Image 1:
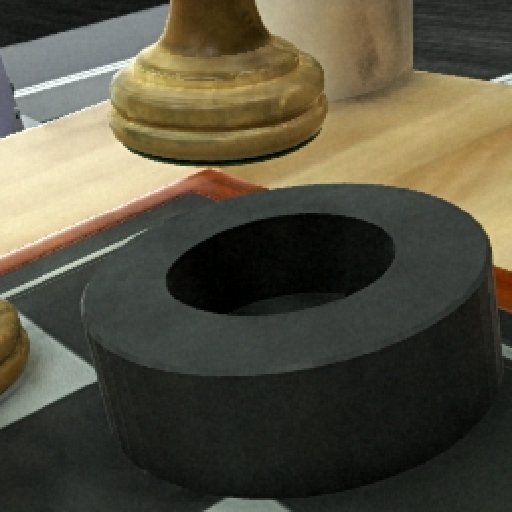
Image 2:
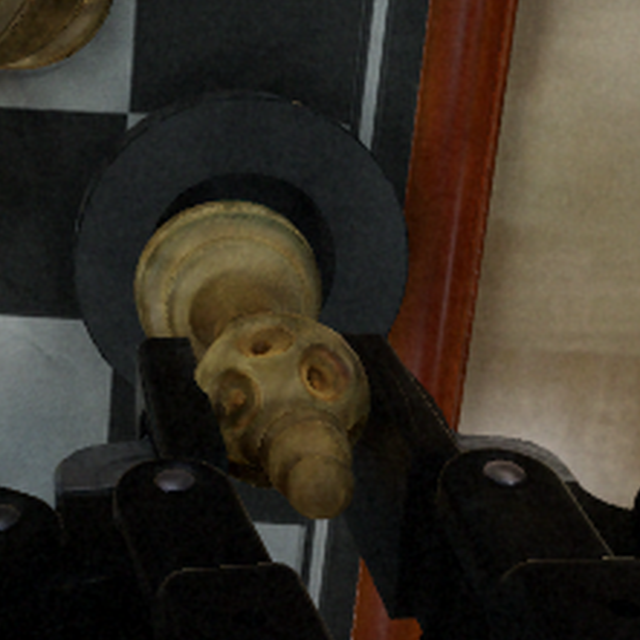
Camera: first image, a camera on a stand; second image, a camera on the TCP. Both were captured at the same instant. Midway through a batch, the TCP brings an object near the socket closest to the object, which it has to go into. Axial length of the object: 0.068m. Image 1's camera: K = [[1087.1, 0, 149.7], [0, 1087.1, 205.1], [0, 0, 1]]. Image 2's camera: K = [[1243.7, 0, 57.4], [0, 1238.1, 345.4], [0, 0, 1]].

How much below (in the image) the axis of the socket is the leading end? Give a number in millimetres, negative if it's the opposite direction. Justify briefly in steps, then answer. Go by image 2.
Leading end at (223, 285), socket at (240, 266)
Gap along the axis ≈ 22.2 mm
Pushed straight in, it lands at (210, 258)
Its miss has a component of 7.4 px toward the top of the picture
Scale that way ≈ 5.64 px/mm
Offset = 7.4 / 5.64 = 1.3 mm
=> -1.3
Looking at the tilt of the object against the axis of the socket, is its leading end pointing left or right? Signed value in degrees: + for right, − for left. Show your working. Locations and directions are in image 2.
Leading end at (223, 285)
50 mm back along its center line: (290, 426)
If it were straight, that would be at (263, 374)
The difference has a component of 29.5 px right
At about 8.49 px/mm, that's 29.5 / 8.49 = 3.5 mm
Its rear end leans asin(3.5 / 50) = 4° that way, so its leading end points left
=> -4
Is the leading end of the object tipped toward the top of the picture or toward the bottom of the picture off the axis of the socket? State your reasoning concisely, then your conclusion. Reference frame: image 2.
Leading end at (223, 285)
50 mm back along its center line: (290, 426)
If it were straight, that would be at (263, 374)
The difference has a component of 53.9 px toward the bottom of the picture
At about 8.04 px/mm, that's 53.9 / 8.04 = 6.7 mm
Its rear end leans asin(6.7 / 50) = 8° that way, so its leading end points toward the top of the picture
=> Up
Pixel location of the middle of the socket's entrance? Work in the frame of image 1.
(278, 261)
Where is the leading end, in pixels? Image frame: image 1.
(216, 127)
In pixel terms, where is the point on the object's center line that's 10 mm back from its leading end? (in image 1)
(213, 55)
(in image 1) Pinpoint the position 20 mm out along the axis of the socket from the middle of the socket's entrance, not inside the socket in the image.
(255, 130)
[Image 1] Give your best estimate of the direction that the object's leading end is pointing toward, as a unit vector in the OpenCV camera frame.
[0.07, 0.90, 0.43]
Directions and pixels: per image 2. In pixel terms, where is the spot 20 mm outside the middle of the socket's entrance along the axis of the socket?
(254, 290)
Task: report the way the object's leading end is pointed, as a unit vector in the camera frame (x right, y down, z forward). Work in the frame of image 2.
[-0.04, -0.38, 0.92]
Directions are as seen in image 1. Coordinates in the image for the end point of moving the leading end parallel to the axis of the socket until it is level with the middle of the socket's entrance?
(245, 273)
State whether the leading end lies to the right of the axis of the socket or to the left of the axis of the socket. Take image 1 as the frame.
Left
